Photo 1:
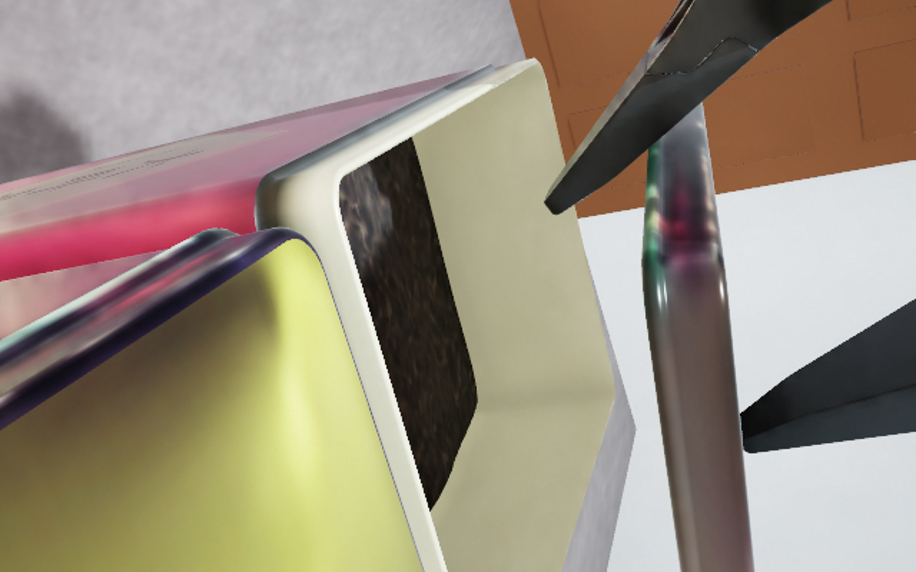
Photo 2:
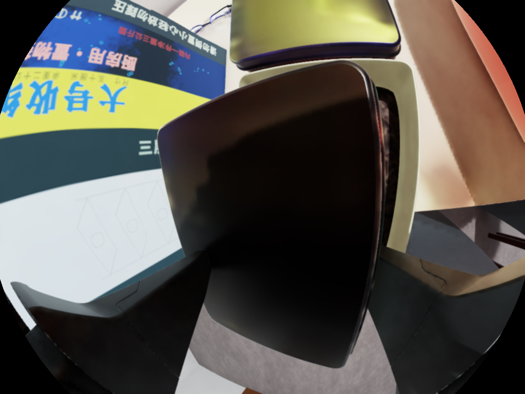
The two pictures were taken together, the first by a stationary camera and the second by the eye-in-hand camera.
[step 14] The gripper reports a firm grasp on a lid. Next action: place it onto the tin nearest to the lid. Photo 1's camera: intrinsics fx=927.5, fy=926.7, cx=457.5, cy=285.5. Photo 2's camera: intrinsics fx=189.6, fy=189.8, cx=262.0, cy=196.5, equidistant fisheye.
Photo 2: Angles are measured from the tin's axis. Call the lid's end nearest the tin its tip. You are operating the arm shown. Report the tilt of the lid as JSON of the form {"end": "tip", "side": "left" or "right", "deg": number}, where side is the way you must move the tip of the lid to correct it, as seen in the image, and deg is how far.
{"end": "tip", "side": "left", "deg": 4}

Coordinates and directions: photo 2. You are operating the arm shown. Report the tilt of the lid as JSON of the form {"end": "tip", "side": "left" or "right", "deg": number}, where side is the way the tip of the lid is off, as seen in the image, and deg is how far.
{"end": "tip", "side": "right", "deg": 4}

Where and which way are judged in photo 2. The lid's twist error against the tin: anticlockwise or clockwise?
The twist error is anticlockwise.

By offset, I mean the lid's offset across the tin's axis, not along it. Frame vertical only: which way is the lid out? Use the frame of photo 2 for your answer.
Toward the bottom

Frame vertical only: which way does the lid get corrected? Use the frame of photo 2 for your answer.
Toward the top

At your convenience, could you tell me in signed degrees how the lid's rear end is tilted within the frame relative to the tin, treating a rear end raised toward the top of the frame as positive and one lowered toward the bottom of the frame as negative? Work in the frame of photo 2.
-5°

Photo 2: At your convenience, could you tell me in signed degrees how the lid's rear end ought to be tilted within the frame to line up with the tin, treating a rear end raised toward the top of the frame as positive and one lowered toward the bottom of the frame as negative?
+5°

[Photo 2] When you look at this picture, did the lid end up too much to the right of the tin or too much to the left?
left
